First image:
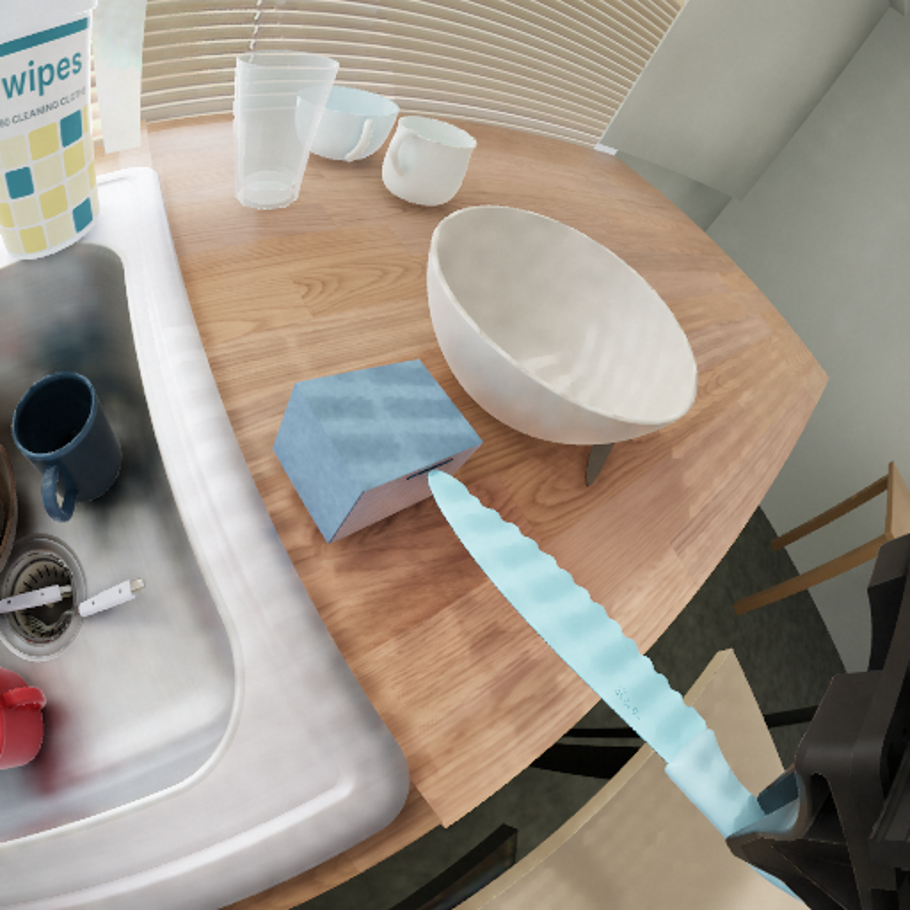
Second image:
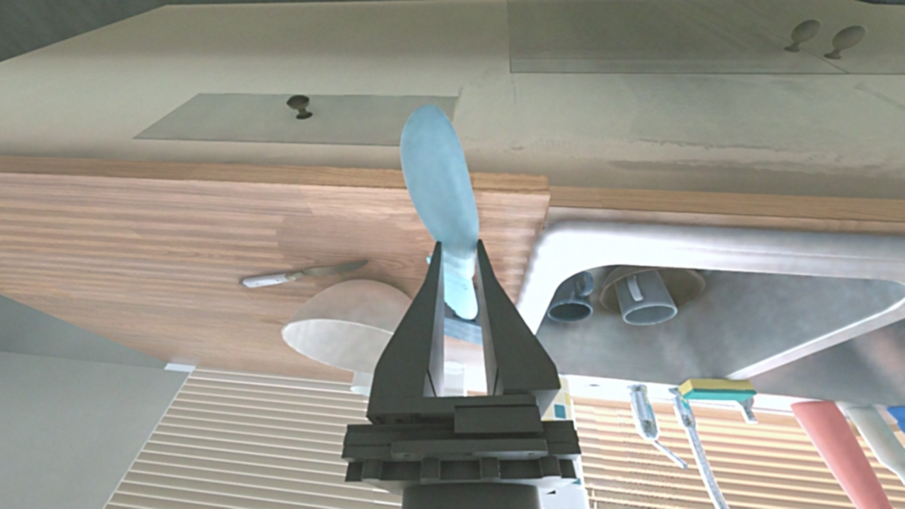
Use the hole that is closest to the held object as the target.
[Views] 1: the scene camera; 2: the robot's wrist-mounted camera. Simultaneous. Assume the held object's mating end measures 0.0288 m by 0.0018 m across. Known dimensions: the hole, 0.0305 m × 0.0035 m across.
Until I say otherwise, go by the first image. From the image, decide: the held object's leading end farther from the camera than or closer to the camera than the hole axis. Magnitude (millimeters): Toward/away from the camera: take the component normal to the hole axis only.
0 mm
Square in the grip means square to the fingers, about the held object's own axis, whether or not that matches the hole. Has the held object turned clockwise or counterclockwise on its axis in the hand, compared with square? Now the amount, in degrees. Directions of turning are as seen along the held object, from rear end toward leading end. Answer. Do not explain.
Clockwise, 23 degrees
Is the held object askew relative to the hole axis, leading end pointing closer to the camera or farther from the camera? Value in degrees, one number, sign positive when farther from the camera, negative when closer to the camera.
14
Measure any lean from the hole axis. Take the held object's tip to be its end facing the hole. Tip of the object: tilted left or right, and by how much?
Left by 4°
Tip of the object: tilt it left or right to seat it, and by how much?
Right by 4°
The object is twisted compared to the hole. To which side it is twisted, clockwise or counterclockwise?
Clockwise
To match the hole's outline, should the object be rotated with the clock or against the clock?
against
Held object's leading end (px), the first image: [432, 470]
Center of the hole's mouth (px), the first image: [431, 468]
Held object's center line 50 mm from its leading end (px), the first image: [504, 553]
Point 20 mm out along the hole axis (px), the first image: [457, 504]
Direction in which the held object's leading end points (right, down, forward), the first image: [-0.60, -0.66, 0.45]
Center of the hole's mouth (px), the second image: [463, 318]
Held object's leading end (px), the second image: [464, 317]
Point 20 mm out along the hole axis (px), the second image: [462, 310]
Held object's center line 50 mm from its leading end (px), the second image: [462, 307]
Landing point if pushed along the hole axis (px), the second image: [464, 318]
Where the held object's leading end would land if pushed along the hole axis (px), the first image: [431, 468]
